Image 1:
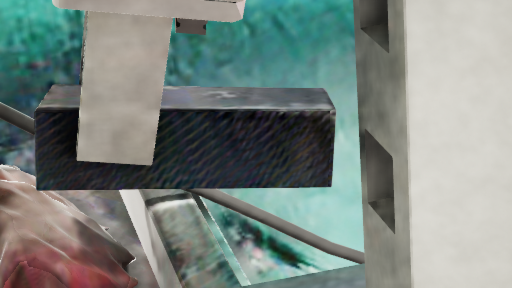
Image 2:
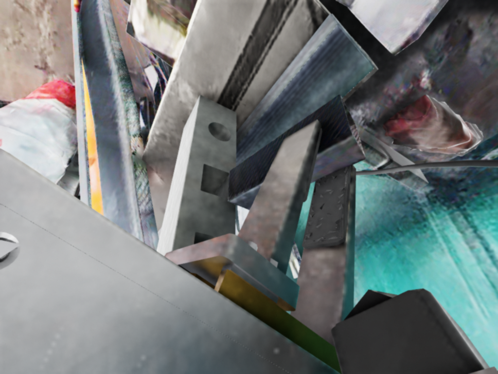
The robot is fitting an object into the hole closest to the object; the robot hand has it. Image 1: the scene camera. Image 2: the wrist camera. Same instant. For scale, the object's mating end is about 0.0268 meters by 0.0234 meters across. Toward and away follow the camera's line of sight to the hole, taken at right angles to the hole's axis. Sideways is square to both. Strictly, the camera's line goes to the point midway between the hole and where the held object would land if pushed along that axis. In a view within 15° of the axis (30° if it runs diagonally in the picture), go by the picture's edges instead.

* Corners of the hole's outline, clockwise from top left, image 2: (203, 163), (230, 173), (229, 199), (200, 190)
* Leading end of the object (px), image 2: (238, 190)
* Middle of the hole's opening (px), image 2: (216, 181)
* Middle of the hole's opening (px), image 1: (379, 180)
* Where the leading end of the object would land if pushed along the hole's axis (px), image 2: (232, 198)
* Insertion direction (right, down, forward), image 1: [0.95, -0.19, 0.24]
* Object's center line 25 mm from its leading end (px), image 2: (262, 177)
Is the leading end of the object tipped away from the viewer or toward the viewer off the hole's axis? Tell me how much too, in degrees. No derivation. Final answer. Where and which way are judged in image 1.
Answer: 8° toward
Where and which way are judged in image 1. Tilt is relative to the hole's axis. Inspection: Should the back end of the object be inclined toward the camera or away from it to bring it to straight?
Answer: The back end should be inclined 8° toward the camera.
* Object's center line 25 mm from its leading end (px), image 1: (253, 137)
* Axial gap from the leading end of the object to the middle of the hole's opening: 11 mm
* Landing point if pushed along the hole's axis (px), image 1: (362, 131)
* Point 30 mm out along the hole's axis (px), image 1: (291, 199)
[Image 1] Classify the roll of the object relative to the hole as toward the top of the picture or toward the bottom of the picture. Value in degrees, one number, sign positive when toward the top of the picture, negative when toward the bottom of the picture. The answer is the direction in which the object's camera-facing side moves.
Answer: 3
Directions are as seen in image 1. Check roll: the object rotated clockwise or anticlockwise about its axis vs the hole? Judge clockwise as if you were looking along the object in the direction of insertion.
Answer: Anticlockwise
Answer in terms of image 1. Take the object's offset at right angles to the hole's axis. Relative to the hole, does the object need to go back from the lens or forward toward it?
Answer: Forward toward the lens, 7 mm.
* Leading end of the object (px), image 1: (329, 137)
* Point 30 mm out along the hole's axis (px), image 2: (234, 157)
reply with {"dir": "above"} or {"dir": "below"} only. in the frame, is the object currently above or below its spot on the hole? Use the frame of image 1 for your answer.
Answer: {"dir": "above"}
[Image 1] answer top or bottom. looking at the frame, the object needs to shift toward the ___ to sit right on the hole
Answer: bottom
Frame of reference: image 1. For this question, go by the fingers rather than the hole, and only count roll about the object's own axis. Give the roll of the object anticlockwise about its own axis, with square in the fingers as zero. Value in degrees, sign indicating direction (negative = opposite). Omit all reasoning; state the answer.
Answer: 21
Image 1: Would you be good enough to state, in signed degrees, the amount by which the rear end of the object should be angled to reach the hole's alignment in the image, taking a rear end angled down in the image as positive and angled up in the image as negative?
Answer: +11°
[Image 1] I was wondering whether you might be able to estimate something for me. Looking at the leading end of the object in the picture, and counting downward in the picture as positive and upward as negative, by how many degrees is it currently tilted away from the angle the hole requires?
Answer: +11°
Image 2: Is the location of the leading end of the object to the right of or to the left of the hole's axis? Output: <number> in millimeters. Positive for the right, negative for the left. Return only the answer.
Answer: 18
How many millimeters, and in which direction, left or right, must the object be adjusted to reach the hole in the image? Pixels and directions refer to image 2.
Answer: 18 mm, left
